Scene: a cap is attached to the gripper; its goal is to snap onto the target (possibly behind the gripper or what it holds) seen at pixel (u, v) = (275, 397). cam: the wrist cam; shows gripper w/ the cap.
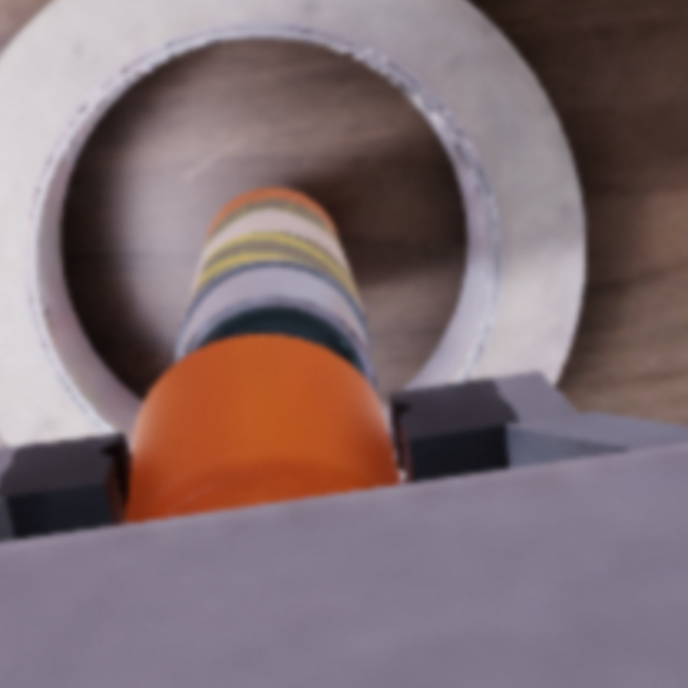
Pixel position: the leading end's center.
(261, 448)
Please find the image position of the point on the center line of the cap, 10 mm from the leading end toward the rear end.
(265, 502)
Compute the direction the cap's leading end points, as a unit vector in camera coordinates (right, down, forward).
[-0.08, -0.49, 0.87]
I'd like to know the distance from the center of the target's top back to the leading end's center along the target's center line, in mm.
19 mm
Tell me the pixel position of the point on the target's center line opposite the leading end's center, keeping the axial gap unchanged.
(276, 448)
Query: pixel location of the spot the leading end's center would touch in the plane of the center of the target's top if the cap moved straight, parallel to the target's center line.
(262, 397)
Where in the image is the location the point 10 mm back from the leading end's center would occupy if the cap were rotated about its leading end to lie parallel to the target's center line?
(260, 482)
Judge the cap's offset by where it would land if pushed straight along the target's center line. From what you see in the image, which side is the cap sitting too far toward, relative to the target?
The left
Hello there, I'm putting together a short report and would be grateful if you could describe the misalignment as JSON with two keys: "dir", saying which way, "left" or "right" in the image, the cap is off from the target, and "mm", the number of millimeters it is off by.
{"dir": "left", "mm": 2}
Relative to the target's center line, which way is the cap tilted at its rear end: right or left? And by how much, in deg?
right, 3°
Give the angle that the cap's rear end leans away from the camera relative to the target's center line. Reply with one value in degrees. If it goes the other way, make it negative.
+12
